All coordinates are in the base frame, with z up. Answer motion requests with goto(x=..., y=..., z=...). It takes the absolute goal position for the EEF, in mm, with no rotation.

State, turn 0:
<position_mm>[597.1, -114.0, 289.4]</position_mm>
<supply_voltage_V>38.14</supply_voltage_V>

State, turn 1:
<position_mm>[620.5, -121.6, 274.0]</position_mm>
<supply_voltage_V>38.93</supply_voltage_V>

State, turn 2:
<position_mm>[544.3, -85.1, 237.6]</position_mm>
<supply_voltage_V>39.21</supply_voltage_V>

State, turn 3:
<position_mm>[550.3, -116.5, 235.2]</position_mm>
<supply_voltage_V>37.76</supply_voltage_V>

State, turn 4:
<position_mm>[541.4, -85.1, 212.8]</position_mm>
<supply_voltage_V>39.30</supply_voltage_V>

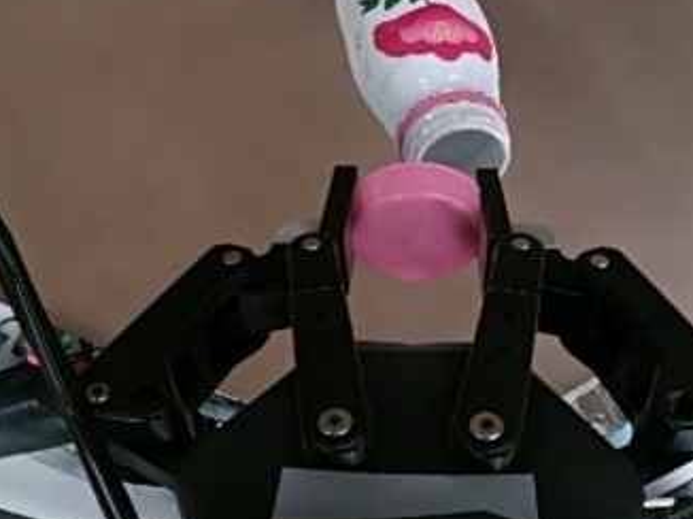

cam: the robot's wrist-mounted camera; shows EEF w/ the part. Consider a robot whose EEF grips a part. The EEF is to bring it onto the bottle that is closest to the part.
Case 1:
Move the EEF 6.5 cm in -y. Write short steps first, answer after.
Now at [541.4, -85.1, 212.8]
Move by [0.0, -65.0, 0.0]
x: 541.4 + 0.0 = 541.4
y: -85.1 - 65.0 = -150.1
z: 212.8 + 0.0 = 212.8
=> goto(x=541.4, y=-150.1, z=212.8)
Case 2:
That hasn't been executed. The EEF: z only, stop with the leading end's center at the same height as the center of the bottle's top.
goto(x=541.4, y=-85.1, z=186.5)
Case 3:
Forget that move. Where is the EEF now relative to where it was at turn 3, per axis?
[-8.9, 31.4, -22.4]
